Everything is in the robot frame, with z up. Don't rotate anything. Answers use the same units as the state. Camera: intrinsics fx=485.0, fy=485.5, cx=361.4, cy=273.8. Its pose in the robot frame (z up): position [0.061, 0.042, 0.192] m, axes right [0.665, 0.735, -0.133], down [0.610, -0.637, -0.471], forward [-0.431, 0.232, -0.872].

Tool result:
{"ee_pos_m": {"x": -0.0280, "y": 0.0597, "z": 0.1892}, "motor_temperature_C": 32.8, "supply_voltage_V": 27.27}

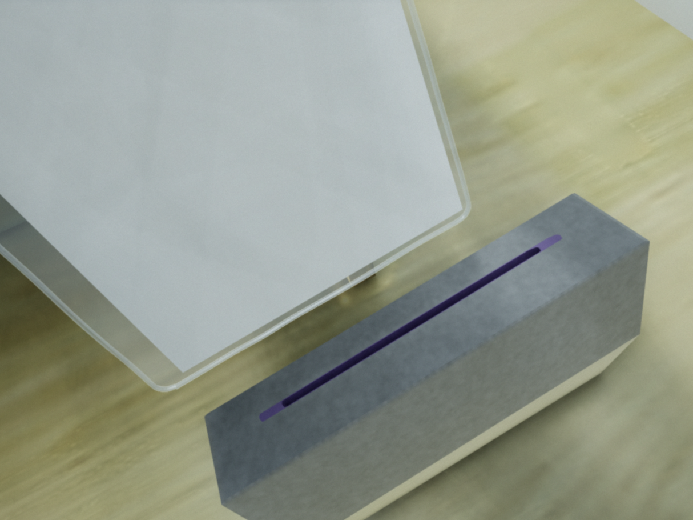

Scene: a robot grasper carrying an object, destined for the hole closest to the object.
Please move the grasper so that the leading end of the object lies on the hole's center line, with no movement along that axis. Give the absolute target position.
{"x": -0.0272, "y": 0.0758, "z": 0.1895}
